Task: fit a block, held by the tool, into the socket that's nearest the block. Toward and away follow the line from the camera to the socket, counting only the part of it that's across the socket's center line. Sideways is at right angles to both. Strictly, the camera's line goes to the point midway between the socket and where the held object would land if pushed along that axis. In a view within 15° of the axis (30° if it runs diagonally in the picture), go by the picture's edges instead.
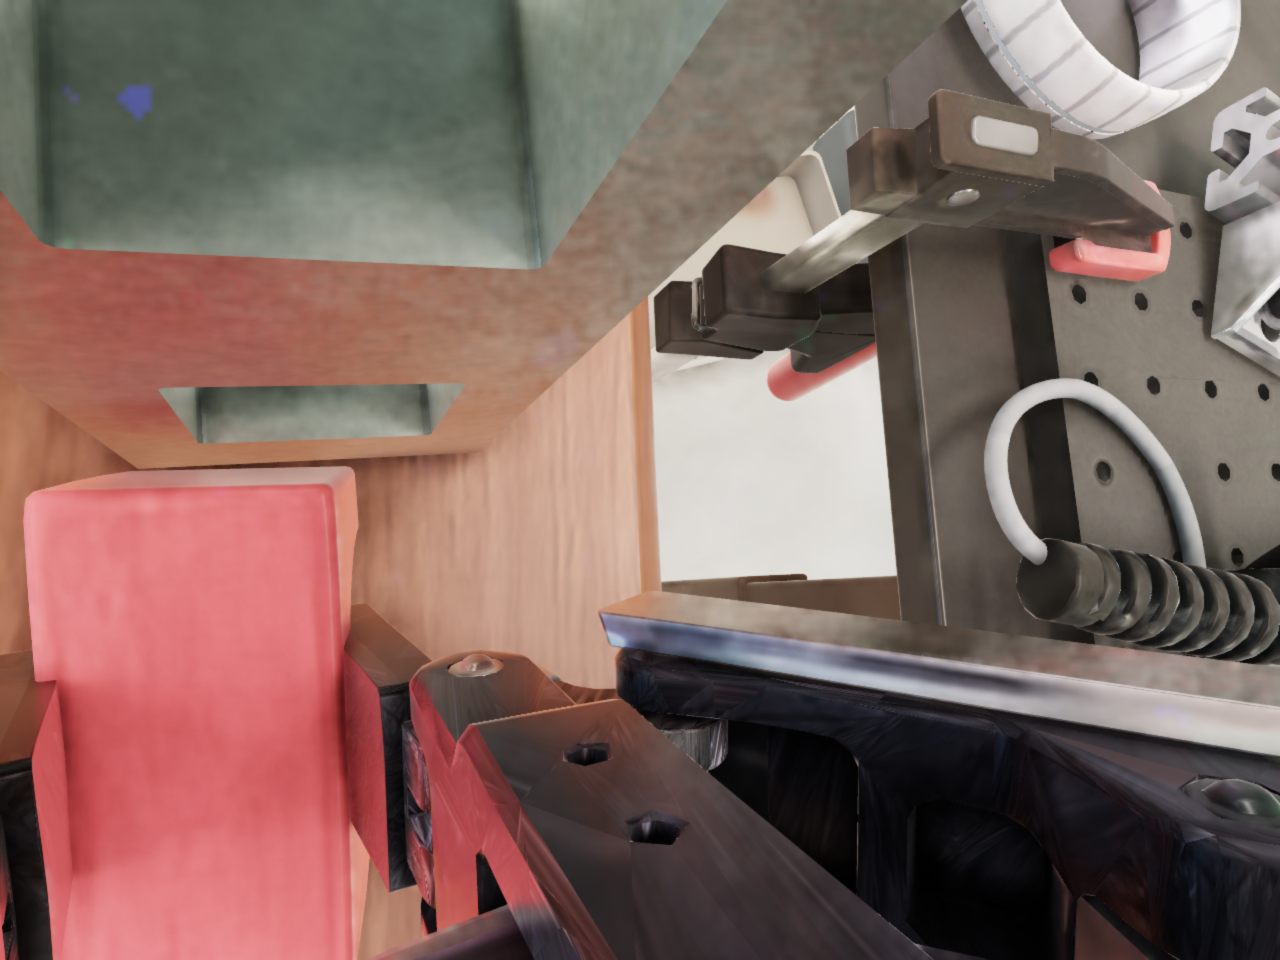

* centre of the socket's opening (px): (321, 416)
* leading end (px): (218, 474)
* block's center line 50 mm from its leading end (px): (240, 868)
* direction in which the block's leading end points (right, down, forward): [-0.01, -1.00, -0.09]
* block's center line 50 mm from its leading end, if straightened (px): (241, 907)
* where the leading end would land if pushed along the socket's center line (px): (215, 414)

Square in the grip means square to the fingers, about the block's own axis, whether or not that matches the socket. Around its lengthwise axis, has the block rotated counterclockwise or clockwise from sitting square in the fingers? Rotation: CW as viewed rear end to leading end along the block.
counterclockwise

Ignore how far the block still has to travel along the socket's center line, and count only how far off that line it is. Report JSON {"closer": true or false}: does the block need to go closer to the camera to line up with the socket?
{"closer": false}

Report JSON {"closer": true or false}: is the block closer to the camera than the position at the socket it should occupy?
{"closer": true}

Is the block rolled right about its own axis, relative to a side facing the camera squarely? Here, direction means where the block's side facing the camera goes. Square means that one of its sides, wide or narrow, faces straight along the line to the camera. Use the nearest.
no

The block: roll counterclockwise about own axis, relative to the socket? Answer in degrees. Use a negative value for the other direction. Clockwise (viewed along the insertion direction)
+8

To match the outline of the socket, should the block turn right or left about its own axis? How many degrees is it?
right, 8 degrees

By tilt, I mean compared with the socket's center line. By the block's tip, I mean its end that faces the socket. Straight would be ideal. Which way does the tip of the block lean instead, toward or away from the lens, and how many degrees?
Toward the lens, 13°

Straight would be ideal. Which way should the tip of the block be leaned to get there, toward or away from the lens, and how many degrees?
Away from the lens, 13°

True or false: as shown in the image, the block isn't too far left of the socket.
False

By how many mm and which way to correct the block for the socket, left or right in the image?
12.1 mm right

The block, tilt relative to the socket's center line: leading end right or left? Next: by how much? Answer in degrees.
right, 1 degree
